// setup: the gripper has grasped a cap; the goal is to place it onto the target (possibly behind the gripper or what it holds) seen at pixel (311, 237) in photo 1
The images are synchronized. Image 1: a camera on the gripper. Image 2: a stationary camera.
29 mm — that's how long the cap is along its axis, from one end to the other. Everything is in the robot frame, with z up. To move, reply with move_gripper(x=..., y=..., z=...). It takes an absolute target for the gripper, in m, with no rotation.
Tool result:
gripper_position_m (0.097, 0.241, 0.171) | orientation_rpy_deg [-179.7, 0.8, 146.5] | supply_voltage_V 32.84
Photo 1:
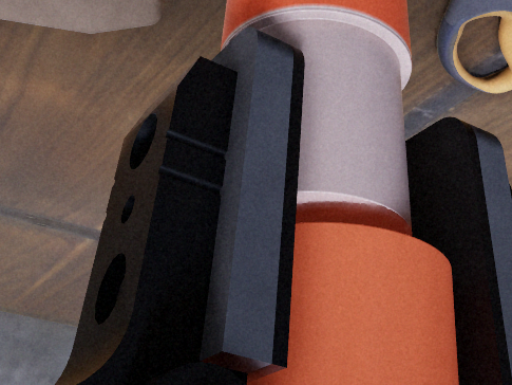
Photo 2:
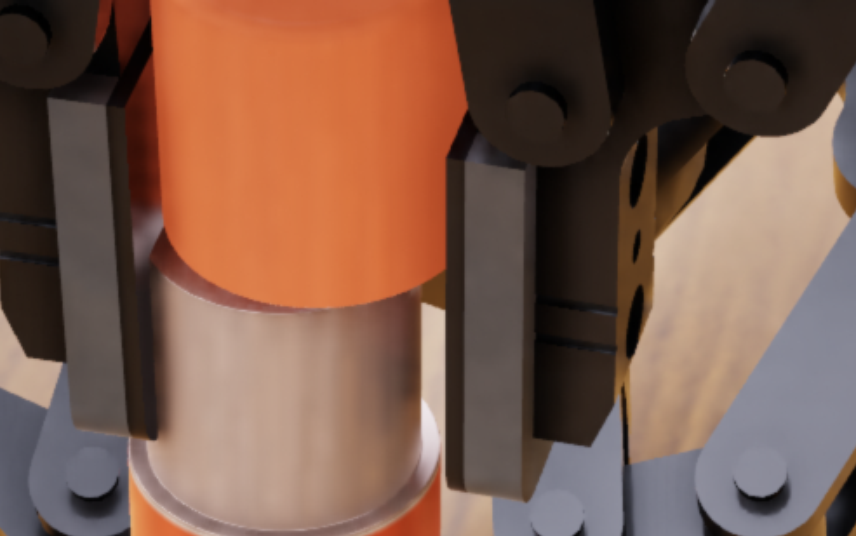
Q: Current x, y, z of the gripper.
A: (0.097, 0.241, 0.171)

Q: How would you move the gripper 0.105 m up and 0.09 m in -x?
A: move_gripper(x=0.007, y=0.241, z=0.276)

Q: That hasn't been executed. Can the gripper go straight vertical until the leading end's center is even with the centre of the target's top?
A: move_gripper(x=0.097, y=0.241, z=0.168)

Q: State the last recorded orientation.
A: [-179.7, 0.8, 146.5]
